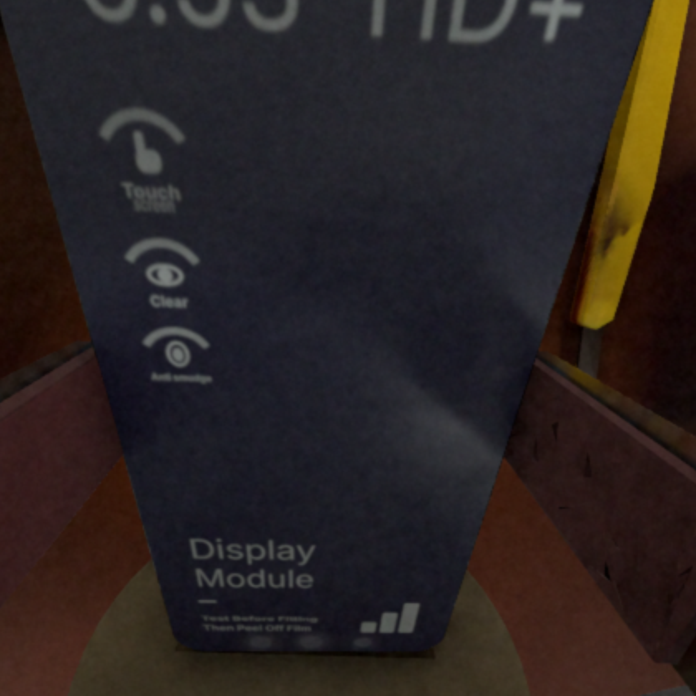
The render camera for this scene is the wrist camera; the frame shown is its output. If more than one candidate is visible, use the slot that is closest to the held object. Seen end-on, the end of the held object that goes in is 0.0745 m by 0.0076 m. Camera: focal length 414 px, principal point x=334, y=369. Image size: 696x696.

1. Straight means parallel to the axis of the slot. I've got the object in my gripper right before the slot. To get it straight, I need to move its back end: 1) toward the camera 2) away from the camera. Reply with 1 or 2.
2

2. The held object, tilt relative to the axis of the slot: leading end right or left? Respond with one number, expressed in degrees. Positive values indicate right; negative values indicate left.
0.7

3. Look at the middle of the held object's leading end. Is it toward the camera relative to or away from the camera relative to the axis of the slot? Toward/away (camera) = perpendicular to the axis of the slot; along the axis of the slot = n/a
toward

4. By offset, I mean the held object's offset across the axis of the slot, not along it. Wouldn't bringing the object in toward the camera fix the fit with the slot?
No

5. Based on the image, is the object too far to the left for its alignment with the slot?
No

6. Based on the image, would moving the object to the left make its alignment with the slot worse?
No

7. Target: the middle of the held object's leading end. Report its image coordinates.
x=310, y=639

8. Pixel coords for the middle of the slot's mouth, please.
x=307, y=640

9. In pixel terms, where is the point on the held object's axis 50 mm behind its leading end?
x=313, y=522

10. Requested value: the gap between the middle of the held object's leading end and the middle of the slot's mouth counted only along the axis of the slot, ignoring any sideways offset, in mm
3.6 mm

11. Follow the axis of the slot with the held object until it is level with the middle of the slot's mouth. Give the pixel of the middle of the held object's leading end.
x=309, y=647

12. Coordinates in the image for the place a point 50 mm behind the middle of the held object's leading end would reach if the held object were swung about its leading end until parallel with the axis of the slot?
x=317, y=503

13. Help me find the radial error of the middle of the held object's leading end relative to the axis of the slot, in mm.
2.0 mm
